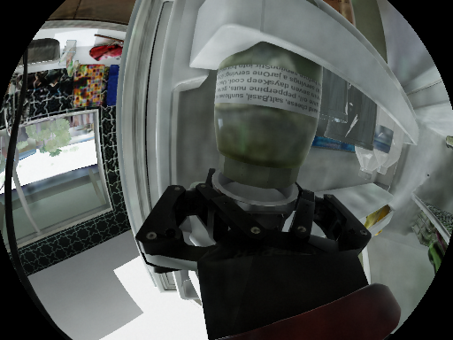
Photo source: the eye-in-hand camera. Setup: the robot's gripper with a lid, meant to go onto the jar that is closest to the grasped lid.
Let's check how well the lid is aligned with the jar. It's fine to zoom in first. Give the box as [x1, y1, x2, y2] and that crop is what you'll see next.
[210, 110, 350, 250]
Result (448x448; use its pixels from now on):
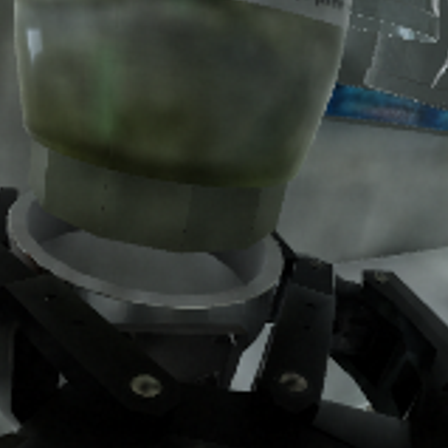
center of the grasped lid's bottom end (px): (148, 226)
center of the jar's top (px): (153, 196)
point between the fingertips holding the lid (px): (124, 214)
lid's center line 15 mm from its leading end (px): (139, 275)
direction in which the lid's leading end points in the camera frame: [0.10, -0.92, -0.37]
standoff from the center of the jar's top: 6.2 mm

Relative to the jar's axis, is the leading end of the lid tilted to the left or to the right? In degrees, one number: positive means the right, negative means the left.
0

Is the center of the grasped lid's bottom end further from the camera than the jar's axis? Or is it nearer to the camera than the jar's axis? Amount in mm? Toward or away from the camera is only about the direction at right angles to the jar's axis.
Unclear from this view: somewhere between 12.0 mm nearer and 2.0 mm nearer. I'd look again from closer, or from another side.
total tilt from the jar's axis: 1°
